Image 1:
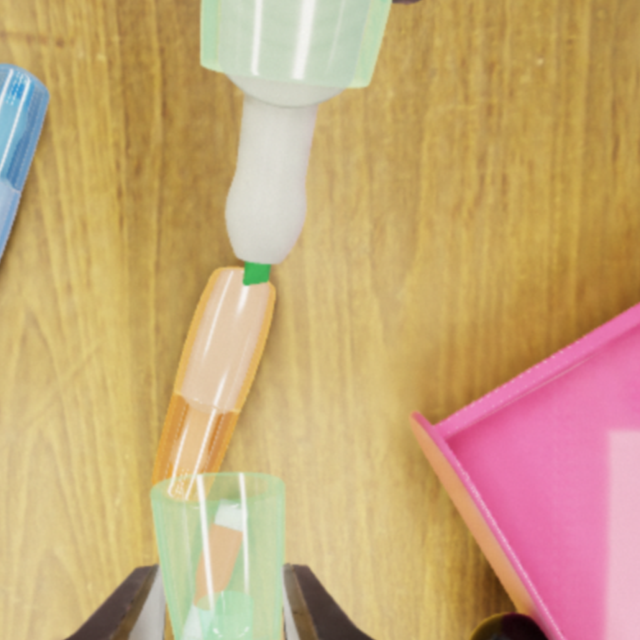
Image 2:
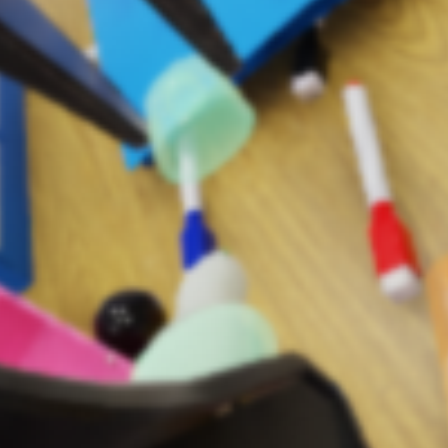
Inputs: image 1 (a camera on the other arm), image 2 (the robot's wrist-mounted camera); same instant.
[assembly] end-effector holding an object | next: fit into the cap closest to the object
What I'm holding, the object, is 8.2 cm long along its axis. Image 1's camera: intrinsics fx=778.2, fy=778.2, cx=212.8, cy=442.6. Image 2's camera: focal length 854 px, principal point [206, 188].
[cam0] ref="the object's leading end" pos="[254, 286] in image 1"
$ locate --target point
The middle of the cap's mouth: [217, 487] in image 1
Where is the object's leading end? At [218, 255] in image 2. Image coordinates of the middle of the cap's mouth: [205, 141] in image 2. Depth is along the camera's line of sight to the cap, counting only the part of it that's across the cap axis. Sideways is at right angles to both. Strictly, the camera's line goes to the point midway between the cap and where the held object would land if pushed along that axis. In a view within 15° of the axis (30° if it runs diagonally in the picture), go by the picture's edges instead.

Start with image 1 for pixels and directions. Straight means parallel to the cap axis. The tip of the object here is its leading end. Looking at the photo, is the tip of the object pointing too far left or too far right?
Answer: It's pointing too far left.
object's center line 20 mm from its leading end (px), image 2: [209, 312]
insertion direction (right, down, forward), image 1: [0.06, 0.93, 0.36]

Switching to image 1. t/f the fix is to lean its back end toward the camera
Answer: false

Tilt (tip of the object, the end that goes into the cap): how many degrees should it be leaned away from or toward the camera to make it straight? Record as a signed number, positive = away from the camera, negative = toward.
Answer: -13°
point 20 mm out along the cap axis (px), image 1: [210, 384]
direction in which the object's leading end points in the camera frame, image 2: [0.08, -0.41, 0.91]
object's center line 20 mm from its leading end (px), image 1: [271, 167]

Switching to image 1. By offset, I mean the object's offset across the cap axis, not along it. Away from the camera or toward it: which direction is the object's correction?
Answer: Toward the camera.

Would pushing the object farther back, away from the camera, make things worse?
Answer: Yes
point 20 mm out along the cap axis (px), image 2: [224, 180]
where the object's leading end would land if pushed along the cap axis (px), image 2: [185, 173]
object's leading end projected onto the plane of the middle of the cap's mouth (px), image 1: [262, 479]
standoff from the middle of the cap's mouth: 36.1 mm

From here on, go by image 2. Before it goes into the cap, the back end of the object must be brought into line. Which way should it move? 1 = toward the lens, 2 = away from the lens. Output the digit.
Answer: 2

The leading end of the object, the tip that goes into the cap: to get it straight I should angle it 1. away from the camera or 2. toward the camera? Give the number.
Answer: 2

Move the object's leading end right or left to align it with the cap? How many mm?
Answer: 7.0 mm right

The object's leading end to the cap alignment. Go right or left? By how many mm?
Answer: 7.0 mm right

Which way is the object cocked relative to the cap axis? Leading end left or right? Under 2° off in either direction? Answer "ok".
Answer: right
